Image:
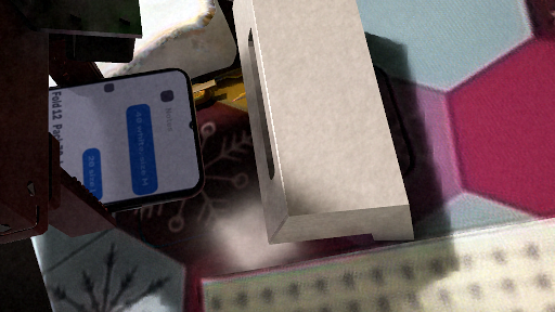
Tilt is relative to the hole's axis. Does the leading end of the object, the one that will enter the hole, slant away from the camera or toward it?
toward
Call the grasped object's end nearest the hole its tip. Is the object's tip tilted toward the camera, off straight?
Yes.
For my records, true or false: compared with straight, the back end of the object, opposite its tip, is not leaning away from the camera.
False
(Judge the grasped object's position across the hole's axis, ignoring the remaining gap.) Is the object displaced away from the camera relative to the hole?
Yes
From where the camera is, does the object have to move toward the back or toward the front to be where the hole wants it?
front
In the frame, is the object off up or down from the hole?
down
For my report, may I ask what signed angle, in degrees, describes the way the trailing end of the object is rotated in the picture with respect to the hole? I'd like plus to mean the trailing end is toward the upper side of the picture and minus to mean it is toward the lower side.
-6.1°
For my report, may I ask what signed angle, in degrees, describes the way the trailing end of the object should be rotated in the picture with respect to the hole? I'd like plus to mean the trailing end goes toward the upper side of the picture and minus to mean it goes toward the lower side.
+6.1°
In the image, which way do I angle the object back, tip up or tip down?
Tip down
